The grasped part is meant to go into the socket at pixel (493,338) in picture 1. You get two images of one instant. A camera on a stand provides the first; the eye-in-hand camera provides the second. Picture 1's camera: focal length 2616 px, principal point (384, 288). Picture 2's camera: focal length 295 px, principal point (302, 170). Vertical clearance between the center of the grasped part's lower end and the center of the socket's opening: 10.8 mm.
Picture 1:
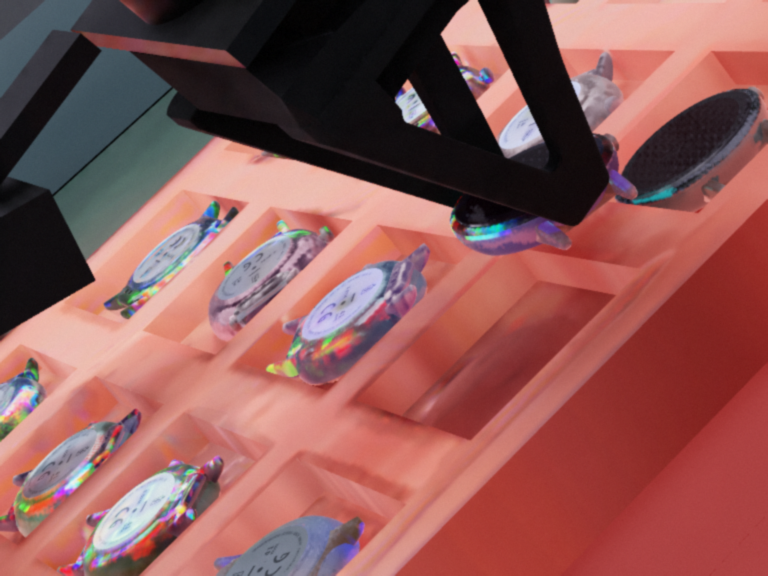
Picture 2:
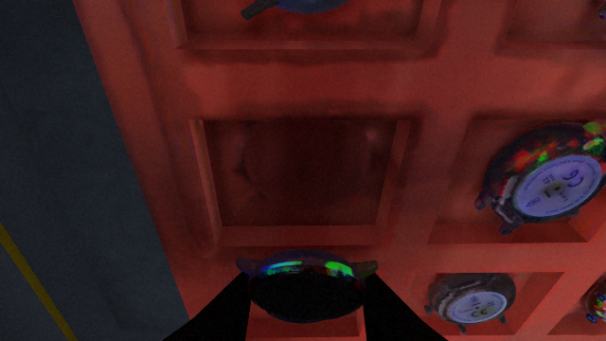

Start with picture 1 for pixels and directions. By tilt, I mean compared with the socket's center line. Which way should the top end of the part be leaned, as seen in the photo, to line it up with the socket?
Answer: Left
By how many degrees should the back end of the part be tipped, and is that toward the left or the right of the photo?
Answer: 10°, toward the left.
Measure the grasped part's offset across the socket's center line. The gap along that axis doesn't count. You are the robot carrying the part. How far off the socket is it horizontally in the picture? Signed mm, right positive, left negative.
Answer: +28.0 mm
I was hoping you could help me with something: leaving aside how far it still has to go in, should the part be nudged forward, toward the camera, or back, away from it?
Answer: forward
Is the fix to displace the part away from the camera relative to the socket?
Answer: No
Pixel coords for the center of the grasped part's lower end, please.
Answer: (548, 216)
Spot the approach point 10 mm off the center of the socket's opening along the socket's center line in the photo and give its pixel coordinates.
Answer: (468, 307)
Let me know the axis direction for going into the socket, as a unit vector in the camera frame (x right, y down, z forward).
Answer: [0.61, 0.72, 0.33]
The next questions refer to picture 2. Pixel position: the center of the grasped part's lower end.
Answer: (307, 271)
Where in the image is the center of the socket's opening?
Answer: (299, 191)
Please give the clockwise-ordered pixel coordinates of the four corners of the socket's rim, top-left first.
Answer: (186, 118), (412, 119), (382, 245), (215, 246)
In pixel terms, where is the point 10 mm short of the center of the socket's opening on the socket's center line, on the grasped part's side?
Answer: (299, 210)
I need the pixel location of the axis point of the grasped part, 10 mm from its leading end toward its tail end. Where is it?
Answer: (306, 297)
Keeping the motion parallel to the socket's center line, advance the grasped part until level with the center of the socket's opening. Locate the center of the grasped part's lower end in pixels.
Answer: (306, 249)
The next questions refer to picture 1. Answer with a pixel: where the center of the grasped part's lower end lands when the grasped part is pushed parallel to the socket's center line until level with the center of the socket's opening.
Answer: (574, 249)
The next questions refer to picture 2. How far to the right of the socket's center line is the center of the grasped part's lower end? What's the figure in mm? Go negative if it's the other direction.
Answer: 2.3
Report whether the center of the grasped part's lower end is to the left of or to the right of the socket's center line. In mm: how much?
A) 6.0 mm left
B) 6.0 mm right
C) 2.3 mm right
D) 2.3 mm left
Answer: C
